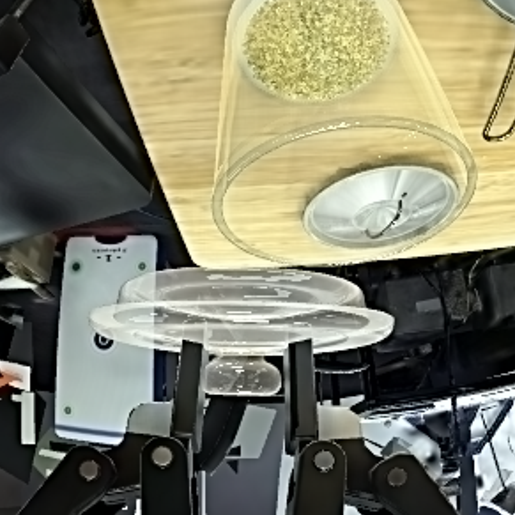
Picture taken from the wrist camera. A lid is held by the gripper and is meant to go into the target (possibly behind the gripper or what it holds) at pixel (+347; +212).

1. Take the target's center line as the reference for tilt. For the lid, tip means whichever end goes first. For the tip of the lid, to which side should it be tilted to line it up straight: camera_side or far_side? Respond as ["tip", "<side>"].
["tip", "far_side"]

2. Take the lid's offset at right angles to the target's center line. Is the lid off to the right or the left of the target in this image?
The left

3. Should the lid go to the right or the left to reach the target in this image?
The right

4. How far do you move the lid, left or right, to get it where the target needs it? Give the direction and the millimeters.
35.5 mm right

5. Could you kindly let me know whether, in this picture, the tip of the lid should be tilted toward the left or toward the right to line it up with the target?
The tip should be tilted toward the left.

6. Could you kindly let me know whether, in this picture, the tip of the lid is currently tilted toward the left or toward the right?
The tip is tilted toward the right.

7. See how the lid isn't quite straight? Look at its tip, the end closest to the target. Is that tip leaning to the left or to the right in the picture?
Right

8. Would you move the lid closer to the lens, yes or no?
Yes
